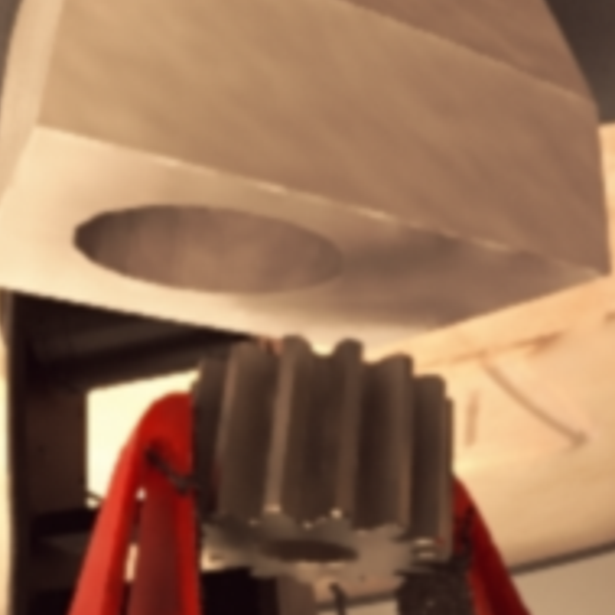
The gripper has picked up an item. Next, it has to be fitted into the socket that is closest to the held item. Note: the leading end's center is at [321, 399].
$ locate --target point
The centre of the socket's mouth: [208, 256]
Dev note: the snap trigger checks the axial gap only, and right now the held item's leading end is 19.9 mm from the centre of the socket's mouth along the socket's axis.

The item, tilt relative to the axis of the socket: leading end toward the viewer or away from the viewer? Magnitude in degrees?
Away, 17°
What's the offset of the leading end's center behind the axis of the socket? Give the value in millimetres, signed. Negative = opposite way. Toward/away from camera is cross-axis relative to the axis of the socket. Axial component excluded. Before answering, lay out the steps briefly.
Leading end at [321, 399], socket at [208, 256]
Gap along the axis ≈ 19.9 mm
Pushed straight in, it lands at [327, 280]
Its miss has a component of 14.9 px away from the viewer
Scale that way ≈ 1.85 px/mm
Offset = 14.9 / 1.85 = 8.1 mm
=> 8.1
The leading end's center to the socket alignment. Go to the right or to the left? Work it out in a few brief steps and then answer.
Leading end at [321, 399], socket at [208, 256]
Gap along the axis ≈ 19.9 mm
Pushed straight in, it lands at [327, 280]
Its miss has a component of 120.9 px to the right
Scale that way ≈ 6.23 px/mm
Offset = 120.9 / 6.23 = 19.4 mm
=> Left
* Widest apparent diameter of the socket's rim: 272 px
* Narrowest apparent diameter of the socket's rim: 85 px
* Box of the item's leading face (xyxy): [190, 333, 453, 448]
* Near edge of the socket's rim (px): [200, 205]
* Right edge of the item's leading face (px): [450, 412]
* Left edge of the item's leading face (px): [190, 383]
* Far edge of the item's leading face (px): [308, 447]
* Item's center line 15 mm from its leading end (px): [313, 487]
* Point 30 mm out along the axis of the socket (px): [191, 449]
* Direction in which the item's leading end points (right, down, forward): [0.10, -0.80, 0.59]
